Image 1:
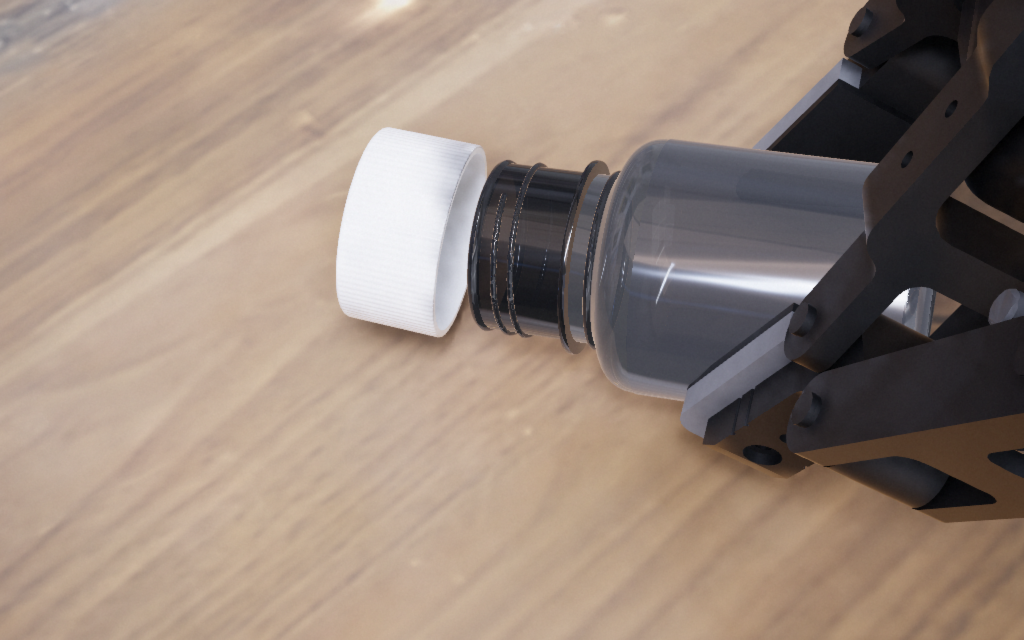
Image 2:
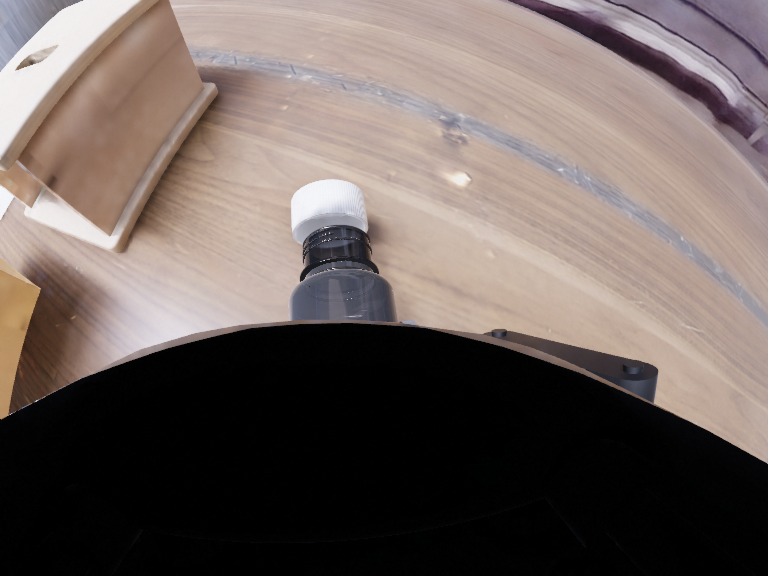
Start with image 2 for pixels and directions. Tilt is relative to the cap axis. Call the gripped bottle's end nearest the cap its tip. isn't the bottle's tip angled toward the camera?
no
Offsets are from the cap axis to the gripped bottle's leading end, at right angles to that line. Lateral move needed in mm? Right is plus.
-2.4 mm
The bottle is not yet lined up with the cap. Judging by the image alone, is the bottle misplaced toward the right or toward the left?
Toward the right
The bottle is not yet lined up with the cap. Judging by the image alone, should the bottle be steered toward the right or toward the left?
Toward the left
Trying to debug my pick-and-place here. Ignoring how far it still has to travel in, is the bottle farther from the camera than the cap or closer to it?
Farther
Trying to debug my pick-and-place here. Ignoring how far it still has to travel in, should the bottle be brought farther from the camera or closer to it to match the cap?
Closer
